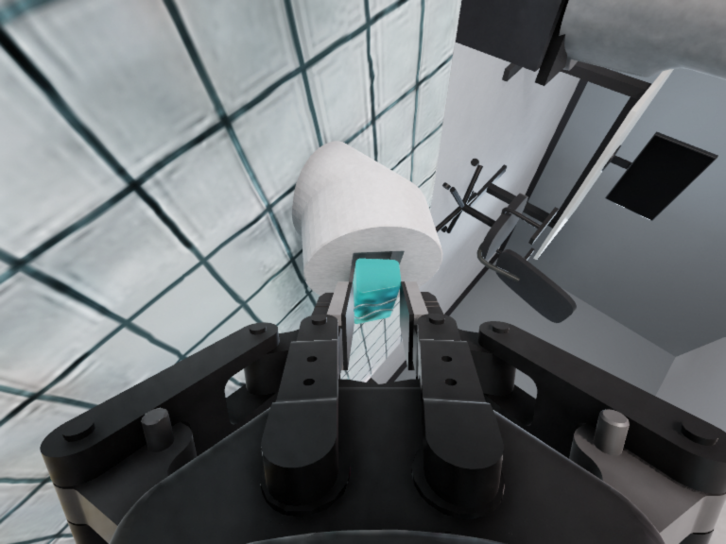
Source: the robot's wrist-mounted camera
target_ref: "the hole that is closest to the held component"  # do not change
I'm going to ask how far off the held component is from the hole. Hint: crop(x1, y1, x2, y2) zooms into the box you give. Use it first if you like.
crop(320, 210, 440, 330)
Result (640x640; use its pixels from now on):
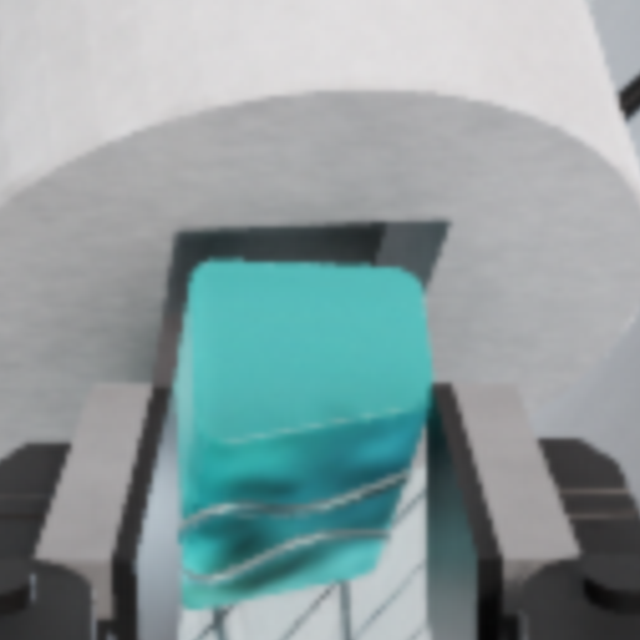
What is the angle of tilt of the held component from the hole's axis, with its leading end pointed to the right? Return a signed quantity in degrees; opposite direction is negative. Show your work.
Leading end at (284, 356)
20 mm back along its center line: (297, 545)
If it were straight, that would be at (320, 550)
The difference has a component of 21.4 px to the left
At about 11.74 px/mm, that's 21.4 / 11.74 = 1.8 mm
Its back end leans asin(1.8 / 20) = 5° that way, so its leading end points to the right
Answer: 5
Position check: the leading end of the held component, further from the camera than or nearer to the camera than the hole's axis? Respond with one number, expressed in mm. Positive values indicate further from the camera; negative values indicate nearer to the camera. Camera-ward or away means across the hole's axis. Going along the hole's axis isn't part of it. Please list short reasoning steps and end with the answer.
Leading end at (284, 356), hole at (288, 329)
Gap along the axis ≈ 1.8 mm
Pushed straight in, it lands at (281, 339)
Its miss has a component of 9.4 px further from the camera
Scale that way ≈ 5.81 px/mm
Offset = 9.4 / 5.81 = 1.6 mm
Answer: 1.6
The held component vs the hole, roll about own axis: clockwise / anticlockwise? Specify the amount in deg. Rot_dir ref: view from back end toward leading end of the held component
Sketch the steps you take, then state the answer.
Across its leading end, its midline runs from (178, 352) to (390, 360)
Matched to the hole, that would run from (178, 352) to (390, 360)
So it's rolled about 0°
Answer: 0°
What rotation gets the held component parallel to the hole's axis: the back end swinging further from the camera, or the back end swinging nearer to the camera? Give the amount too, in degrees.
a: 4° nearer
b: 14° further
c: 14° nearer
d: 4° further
d
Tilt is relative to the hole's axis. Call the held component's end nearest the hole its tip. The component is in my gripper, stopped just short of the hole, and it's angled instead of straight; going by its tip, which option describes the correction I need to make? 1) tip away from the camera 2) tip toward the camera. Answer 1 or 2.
2
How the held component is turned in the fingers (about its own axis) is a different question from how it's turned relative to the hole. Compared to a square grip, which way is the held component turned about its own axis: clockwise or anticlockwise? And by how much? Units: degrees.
8° clockwise
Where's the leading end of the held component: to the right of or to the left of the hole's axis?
Left
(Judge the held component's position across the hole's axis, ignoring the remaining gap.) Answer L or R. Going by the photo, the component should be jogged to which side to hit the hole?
R
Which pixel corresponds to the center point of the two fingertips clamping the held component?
(303, 526)
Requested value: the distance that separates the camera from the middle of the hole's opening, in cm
17.3 cm
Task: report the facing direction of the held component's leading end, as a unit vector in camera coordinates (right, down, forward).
[-0.04, -0.80, 0.60]
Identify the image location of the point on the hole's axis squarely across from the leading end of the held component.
(291, 345)
